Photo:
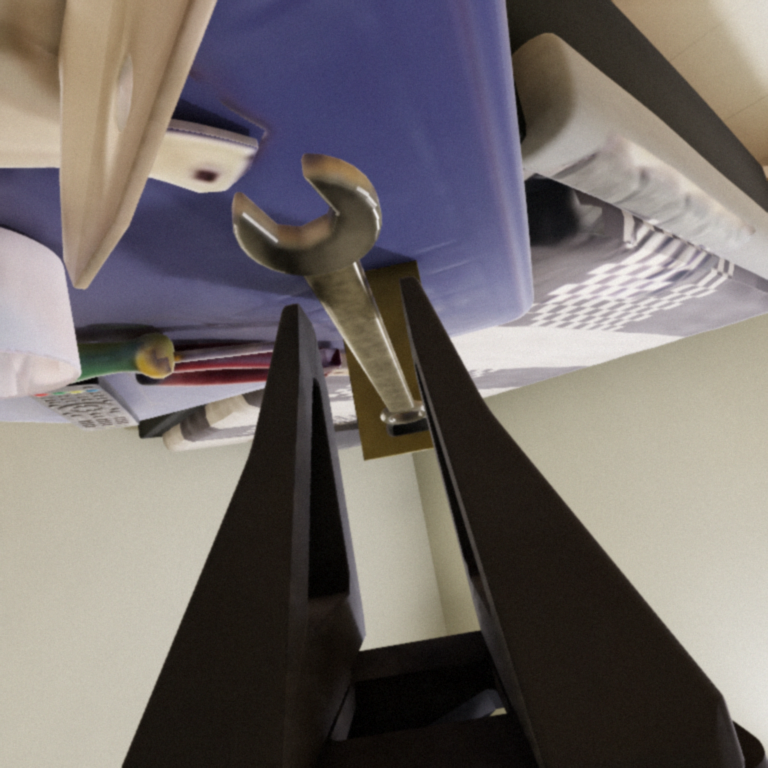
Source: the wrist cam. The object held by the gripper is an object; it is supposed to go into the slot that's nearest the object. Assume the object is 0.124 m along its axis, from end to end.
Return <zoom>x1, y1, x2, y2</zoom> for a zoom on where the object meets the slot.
<zoom>370, 350, 480, 460</zoom>
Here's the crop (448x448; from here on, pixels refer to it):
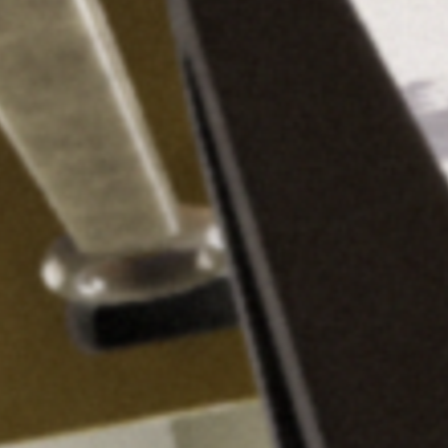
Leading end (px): [155, 282]
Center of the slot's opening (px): [171, 302]
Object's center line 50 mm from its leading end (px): [58, 92]
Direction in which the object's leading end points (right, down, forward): [0.18, 0.34, 0.92]
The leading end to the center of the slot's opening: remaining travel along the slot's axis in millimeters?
Unclear from nearly end-on: probably 18 to 39 mm. A side view would help.
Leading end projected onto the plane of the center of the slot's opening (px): [172, 303]
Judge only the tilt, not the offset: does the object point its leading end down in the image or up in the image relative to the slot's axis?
Down
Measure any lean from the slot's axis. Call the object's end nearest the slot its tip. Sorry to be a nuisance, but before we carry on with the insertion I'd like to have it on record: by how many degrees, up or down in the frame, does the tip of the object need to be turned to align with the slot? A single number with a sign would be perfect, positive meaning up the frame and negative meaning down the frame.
+11°
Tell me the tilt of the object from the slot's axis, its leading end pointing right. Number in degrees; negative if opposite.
4
